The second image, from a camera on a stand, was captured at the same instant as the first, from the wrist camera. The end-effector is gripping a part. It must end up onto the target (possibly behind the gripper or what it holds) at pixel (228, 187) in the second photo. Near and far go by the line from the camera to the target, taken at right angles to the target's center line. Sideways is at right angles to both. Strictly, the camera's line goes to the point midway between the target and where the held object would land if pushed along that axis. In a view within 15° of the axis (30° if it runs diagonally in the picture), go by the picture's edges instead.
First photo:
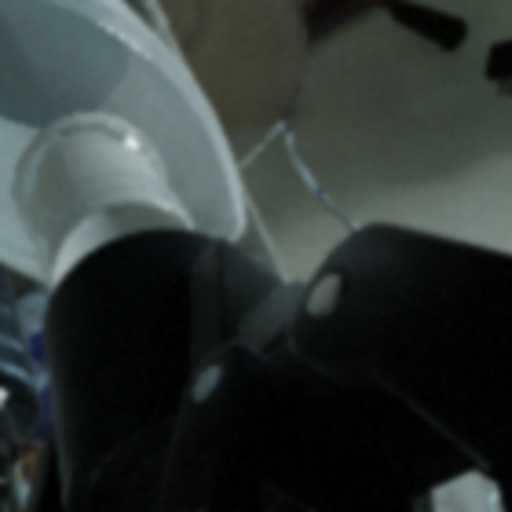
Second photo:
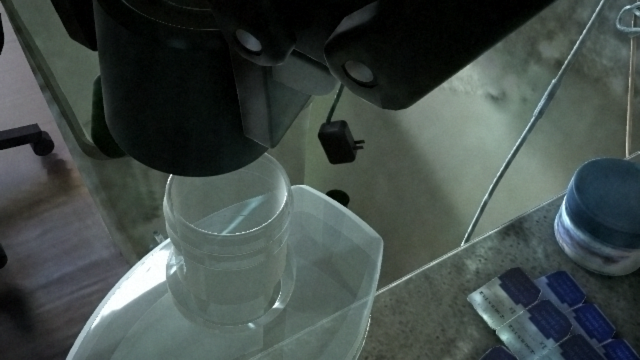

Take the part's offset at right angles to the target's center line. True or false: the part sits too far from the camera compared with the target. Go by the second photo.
False

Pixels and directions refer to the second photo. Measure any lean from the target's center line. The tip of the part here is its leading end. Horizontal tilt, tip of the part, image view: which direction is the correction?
Right

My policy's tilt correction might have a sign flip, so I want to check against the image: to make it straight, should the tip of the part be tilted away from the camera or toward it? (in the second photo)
The tip should be tilted toward the camera.

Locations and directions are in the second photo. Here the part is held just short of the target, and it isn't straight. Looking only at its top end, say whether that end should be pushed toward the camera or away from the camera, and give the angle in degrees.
Away from the camera, 5.2°

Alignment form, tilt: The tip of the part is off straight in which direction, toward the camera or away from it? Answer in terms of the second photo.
The tip is off straight by 5.2° away from the camera.

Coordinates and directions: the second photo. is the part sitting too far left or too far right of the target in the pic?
too far left

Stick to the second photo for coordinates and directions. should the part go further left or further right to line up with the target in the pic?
further right
